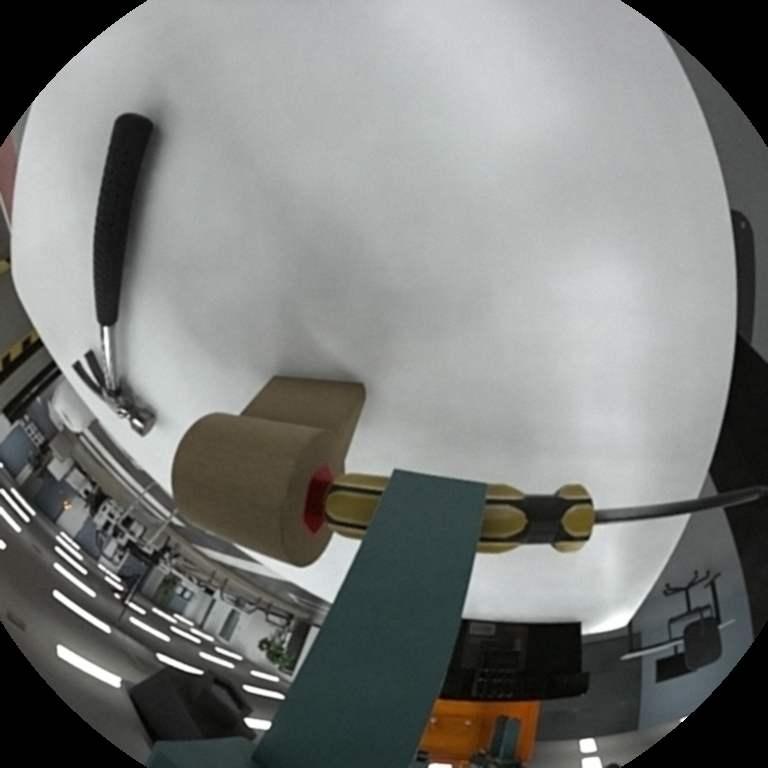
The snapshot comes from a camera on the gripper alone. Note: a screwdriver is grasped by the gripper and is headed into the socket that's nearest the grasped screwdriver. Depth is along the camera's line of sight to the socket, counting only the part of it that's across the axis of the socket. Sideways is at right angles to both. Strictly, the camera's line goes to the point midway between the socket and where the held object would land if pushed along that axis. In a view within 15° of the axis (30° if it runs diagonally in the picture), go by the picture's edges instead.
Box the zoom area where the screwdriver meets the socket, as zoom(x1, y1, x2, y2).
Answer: zoom(220, 360, 580, 720)
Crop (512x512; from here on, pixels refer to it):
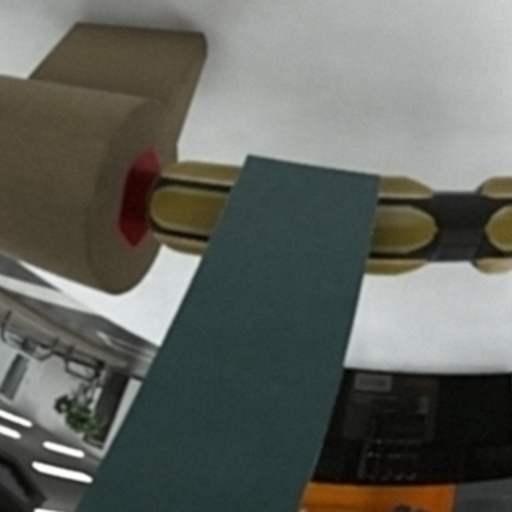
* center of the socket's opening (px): (142, 199)
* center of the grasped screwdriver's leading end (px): (152, 201)
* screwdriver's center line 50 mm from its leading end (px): (384, 225)
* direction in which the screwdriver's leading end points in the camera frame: [-0.97, -0.03, 0.25]
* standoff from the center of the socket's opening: 5.6 mm
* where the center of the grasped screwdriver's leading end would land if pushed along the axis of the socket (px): (130, 196)
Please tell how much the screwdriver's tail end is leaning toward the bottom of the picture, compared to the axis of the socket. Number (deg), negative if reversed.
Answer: -2
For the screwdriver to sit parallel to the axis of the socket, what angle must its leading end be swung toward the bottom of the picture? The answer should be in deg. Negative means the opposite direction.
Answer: -2
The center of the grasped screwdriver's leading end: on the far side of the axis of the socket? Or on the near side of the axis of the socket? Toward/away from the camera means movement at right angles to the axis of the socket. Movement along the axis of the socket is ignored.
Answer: near side
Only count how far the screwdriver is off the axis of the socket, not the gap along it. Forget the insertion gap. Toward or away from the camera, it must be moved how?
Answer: Away from the camera
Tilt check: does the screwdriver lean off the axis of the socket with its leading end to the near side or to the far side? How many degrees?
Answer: far side, 1°
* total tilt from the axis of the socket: 3°
